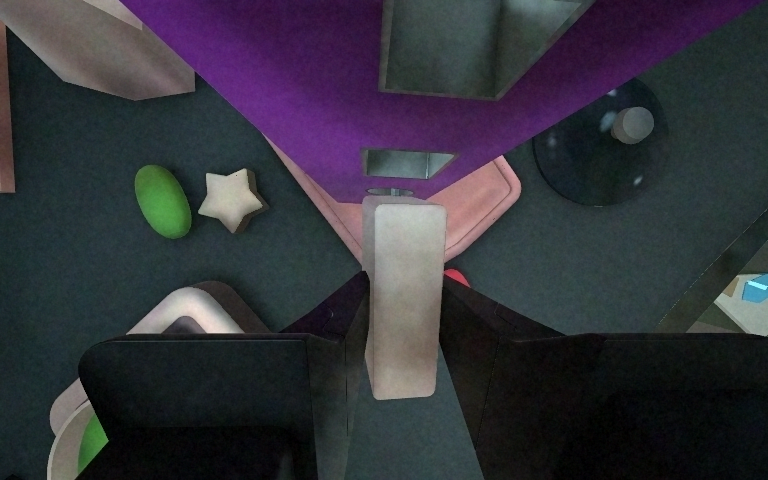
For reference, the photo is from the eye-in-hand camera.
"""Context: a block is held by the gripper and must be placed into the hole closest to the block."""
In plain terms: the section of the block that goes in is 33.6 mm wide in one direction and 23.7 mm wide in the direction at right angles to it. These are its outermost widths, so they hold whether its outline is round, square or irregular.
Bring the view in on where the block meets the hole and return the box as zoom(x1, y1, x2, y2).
zoom(230, 50, 640, 460)
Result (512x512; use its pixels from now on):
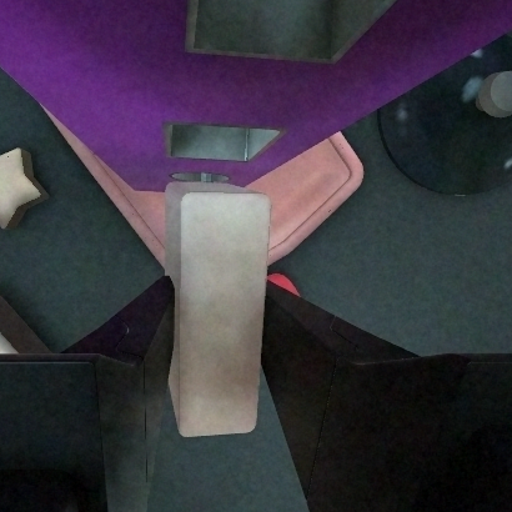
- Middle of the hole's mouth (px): (216, 146)
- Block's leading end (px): (212, 185)
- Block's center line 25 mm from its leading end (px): (208, 268)
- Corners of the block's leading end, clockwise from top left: (165, 180), (231, 181), (272, 192), (182, 191)
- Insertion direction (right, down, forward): [0.05, -1.00, -0.03]
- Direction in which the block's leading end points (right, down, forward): [0.03, -0.97, -0.24]
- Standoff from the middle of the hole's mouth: 10.9 mm
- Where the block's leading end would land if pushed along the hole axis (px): (214, 147)
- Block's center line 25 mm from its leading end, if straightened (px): (207, 272)

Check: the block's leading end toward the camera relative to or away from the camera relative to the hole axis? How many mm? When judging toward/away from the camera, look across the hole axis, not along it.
1.6 mm away

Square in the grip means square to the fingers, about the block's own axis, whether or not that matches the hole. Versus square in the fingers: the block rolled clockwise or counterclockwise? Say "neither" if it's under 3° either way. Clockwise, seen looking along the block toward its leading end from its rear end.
Clockwise

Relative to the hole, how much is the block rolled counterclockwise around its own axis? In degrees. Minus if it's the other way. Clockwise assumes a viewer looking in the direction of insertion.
-9

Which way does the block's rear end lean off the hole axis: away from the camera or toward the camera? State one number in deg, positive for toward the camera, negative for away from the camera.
-12

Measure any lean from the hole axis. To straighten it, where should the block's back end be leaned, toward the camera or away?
It should be leaned toward the camera.
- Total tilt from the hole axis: 12°
